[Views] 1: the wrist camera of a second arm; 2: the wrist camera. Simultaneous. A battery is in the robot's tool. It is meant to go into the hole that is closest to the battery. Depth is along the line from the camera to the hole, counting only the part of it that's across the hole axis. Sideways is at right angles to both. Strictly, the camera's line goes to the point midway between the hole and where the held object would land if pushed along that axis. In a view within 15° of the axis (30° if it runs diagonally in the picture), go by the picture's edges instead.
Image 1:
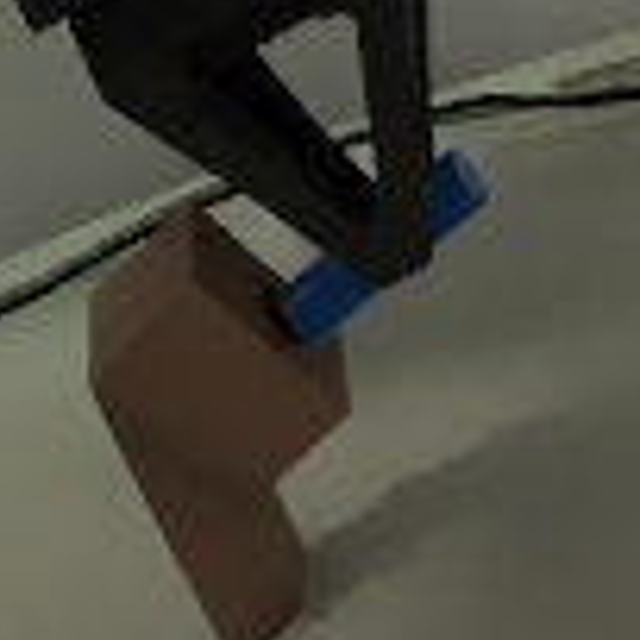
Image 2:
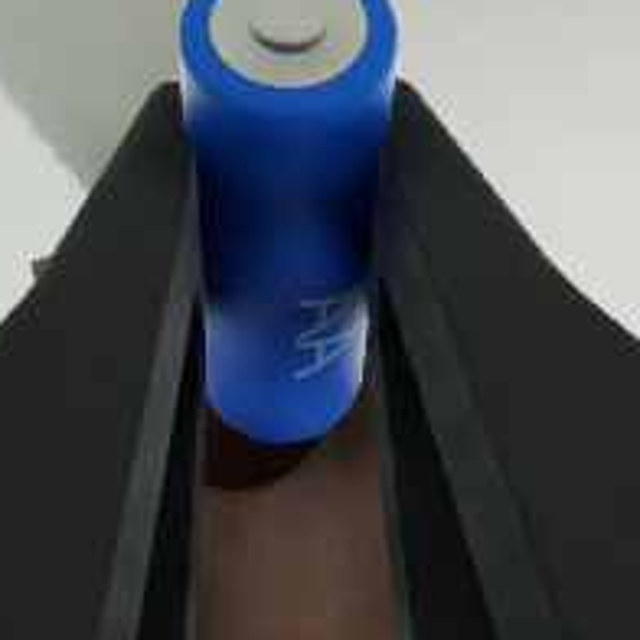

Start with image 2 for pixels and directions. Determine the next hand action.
Shift the battery 0.38 cm to the left and 0.18 cm nearer to the camera. Then push it straight in.
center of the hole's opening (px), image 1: (283, 316)
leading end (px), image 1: (297, 319)
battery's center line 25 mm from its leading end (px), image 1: (382, 246)
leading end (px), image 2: (281, 373)
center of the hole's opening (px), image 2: (239, 409)
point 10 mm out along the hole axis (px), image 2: (237, 361)
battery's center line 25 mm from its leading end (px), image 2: (284, 224)
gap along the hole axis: 0.36 cm
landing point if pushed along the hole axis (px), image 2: (281, 389)
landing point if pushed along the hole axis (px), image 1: (286, 330)
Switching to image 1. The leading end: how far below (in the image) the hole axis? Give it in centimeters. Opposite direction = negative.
+0.26
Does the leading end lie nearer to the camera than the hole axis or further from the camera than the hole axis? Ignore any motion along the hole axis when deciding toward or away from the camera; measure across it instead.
nearer
